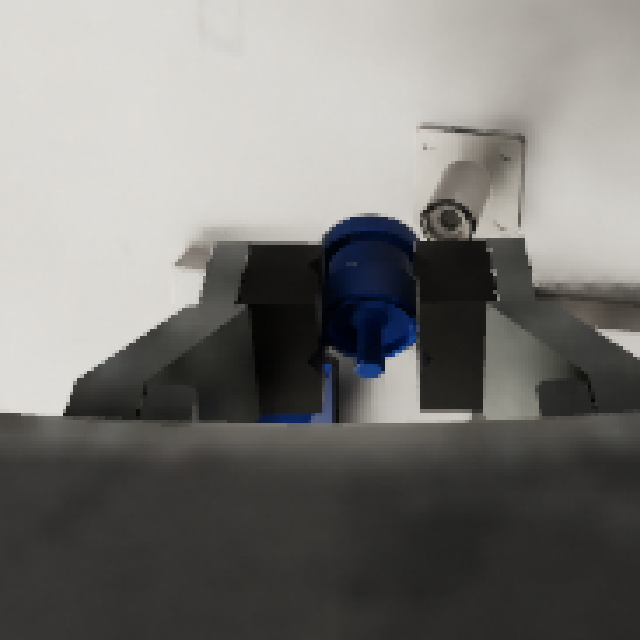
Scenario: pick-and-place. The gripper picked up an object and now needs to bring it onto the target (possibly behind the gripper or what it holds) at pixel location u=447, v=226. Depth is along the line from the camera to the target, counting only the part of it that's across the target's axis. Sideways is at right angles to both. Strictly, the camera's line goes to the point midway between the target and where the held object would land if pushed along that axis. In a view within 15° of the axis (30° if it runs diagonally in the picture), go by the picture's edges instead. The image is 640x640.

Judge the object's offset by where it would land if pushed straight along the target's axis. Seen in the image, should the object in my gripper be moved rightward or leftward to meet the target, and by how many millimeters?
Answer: Rightward, 8.3 mm
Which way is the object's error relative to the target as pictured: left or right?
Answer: Left
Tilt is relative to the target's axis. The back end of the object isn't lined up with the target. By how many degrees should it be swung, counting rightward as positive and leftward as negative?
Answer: -19°
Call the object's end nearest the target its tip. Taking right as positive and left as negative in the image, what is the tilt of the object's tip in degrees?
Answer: -19°
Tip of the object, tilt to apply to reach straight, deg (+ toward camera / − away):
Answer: -9°
